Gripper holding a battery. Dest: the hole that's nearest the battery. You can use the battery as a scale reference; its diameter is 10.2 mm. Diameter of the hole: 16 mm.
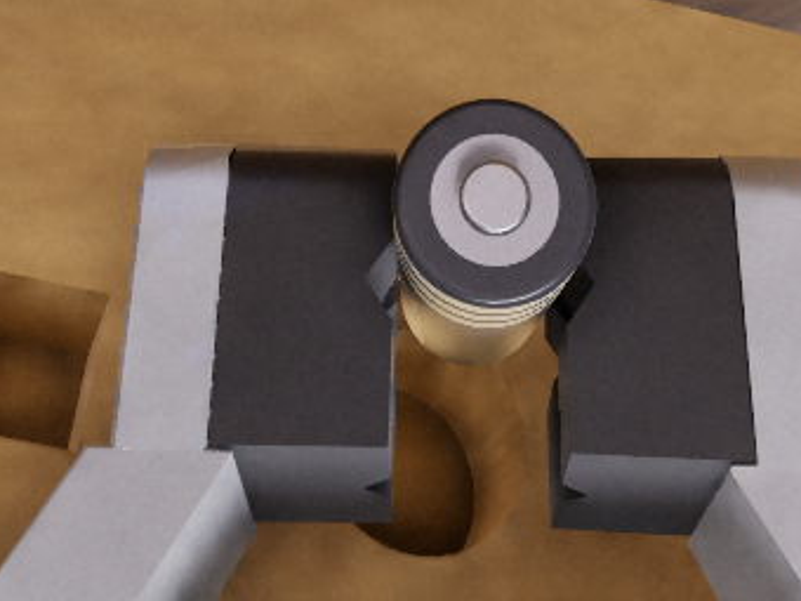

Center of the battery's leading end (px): (471, 290)
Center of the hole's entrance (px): (422, 438)
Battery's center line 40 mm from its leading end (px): (491, 209)
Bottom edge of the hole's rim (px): (424, 557)
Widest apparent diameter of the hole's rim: 232 px
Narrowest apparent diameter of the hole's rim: 205 px
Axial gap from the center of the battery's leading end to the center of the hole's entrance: 10.0 mm
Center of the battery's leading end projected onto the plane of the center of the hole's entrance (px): (433, 337)
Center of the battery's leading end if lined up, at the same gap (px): (460, 396)
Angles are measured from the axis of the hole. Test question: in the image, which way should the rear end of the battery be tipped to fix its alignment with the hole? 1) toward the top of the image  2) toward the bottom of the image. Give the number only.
1
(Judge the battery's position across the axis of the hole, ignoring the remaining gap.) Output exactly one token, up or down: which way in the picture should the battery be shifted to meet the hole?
down
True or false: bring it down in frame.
True
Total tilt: 21 degrees
